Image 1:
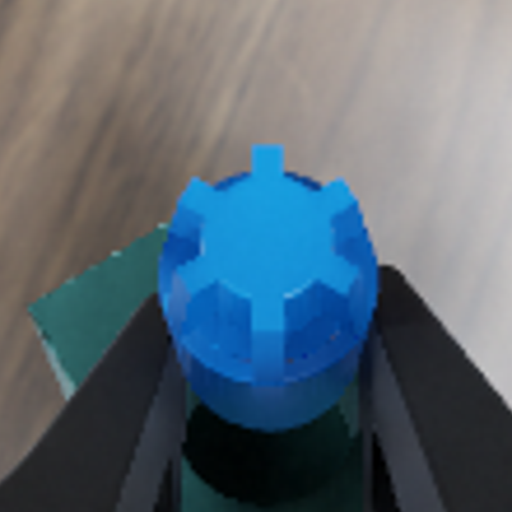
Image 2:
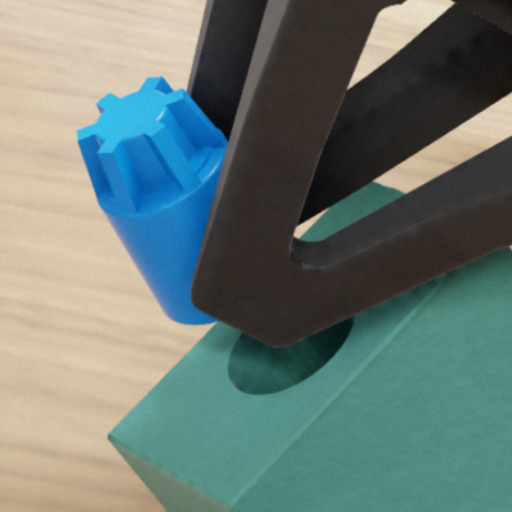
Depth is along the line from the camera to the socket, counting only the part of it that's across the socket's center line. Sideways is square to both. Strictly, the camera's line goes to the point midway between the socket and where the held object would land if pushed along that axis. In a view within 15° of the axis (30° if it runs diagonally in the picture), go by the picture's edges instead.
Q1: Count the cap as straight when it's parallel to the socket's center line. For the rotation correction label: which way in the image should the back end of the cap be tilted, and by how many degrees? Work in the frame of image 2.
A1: Left, 7°
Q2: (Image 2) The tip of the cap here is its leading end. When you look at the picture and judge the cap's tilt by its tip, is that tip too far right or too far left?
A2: The tip is too far left.
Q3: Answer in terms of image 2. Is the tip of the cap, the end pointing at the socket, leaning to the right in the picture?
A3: No
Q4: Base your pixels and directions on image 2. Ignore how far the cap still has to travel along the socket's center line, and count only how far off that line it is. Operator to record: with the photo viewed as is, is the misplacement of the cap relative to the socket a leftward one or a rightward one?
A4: Leftward
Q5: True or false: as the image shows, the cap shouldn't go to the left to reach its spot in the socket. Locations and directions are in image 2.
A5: True
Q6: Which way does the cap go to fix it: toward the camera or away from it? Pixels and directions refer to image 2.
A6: Toward the camera, 1.3 mm.
